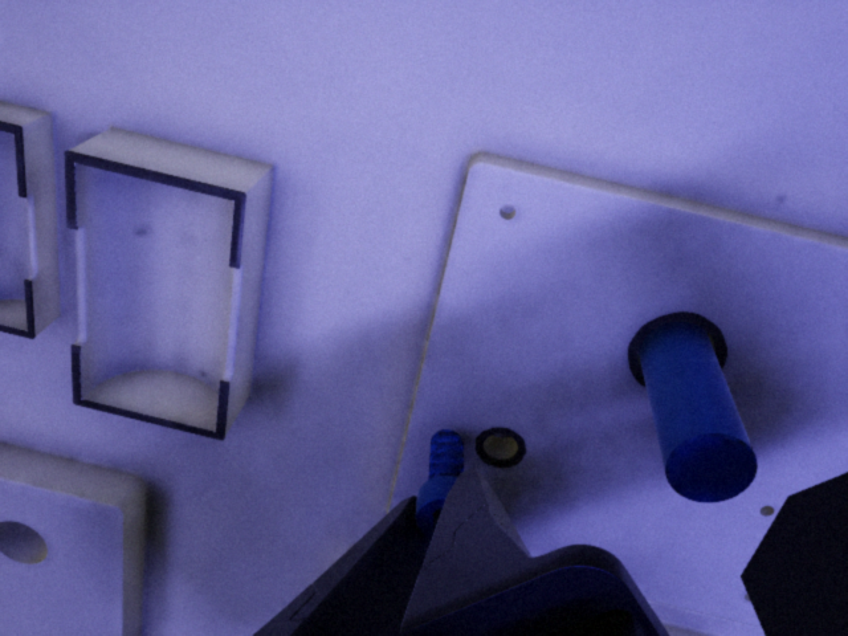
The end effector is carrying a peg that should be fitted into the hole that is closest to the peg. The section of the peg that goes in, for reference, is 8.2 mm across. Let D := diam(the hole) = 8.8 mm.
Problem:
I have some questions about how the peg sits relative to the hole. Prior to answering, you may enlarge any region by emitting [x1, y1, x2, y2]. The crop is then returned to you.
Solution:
[330, 340, 550, 560]
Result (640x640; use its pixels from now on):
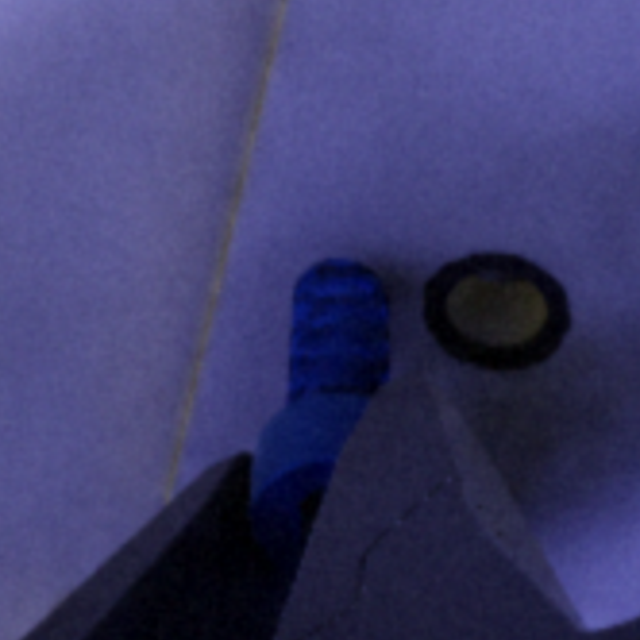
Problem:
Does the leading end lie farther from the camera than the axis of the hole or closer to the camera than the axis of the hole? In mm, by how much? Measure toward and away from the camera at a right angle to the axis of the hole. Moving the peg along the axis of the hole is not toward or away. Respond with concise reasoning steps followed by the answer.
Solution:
Leading end at (340, 298), hole at (496, 312)
Gap along the axis ≈ 3.7 mm
Pushed straight in, it lands at (345, 272)
Its miss has a component of 19.8 px closer to the camera
Scale that way ≈ 9.24 px/mm
Offset = 19.8 / 9.24 = 2.1 mm
So: 2.1 mm closer
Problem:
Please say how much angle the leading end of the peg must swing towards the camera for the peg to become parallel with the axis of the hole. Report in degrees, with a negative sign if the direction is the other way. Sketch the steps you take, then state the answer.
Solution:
Leading end at (340, 298)
20 mm back along its center line: (337, 452)
If it were straight, that would be at (314, 455)
The difference has a component of 5.1 px closer to the camera
At about 9.88 px/mm, that's 5.1 / 9.88 = 0.5 mm
Its rear end leans asin(0.5 / 20) = 1° that way, so its leading end points farther from the camera
So: 1
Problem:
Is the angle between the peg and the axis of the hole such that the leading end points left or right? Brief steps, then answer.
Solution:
Leading end at (340, 298)
20 mm back along its center line: (337, 452)
If it were straight, that would be at (314, 455)
The difference has a component of 22.4 px right
At about 12.89 px/mm, that's 22.4 / 12.89 = 1.7 mm
Its rear end leans asin(1.7 / 20) = 5° that way, so its leading end points left
So: left
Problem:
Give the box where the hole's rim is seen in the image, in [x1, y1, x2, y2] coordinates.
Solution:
[445, 270, 546, 352]
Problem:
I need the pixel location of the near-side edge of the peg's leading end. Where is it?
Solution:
(344, 258)
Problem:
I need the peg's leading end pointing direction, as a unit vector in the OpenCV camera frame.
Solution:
[0.04, -0.46, 0.89]
